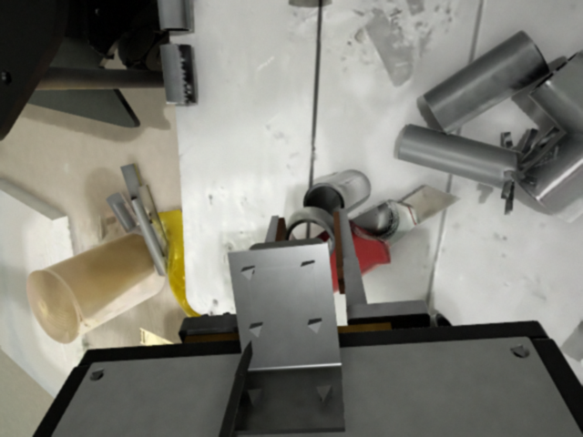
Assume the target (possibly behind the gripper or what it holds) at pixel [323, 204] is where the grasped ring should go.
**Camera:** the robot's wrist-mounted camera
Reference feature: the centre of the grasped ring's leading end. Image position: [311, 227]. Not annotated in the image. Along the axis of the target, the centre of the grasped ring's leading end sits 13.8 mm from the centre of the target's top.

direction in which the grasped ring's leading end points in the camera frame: [0.09, -0.37, 0.93]
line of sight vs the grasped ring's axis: 23°
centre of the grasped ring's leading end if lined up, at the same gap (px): [313, 211]
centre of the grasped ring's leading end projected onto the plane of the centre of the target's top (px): [321, 220]

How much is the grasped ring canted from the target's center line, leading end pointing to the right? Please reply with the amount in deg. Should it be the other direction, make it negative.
-21

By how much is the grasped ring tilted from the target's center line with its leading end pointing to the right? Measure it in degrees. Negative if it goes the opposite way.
-21

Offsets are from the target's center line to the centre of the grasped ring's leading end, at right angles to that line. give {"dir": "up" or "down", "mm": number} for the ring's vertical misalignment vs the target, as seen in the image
{"dir": "down", "mm": 9.7}

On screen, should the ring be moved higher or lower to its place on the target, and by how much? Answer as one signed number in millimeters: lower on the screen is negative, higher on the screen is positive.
+9.7 mm

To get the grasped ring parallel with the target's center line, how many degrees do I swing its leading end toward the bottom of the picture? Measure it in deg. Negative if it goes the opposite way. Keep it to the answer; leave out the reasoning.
+3
